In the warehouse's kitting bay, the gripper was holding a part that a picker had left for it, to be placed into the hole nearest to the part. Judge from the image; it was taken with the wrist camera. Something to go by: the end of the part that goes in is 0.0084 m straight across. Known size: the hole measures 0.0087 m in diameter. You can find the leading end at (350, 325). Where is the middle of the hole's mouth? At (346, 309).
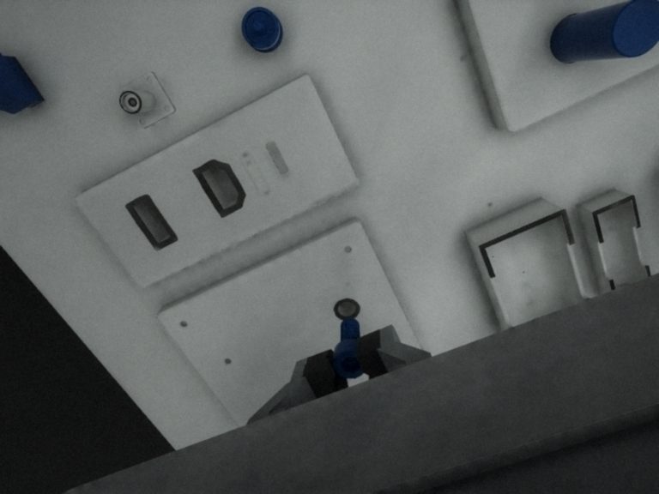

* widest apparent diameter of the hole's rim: 18 px
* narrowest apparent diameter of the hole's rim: 15 px
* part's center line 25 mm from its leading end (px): (350, 359)
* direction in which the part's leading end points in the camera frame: [0.05, -0.34, 0.94]
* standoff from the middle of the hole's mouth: 22 mm
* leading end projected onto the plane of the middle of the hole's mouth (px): (347, 301)
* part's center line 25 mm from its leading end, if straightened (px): (354, 361)
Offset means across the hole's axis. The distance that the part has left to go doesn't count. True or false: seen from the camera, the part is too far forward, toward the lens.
True
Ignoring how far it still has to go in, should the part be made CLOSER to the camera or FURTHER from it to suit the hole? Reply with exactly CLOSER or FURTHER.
FURTHER
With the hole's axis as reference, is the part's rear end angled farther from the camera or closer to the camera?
closer
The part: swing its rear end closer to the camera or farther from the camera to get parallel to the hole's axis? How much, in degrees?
farther, 2°
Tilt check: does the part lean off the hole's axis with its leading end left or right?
right
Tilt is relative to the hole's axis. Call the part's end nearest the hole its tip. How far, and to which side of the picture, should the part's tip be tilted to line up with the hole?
4° to the left
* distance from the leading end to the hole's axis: 5 mm
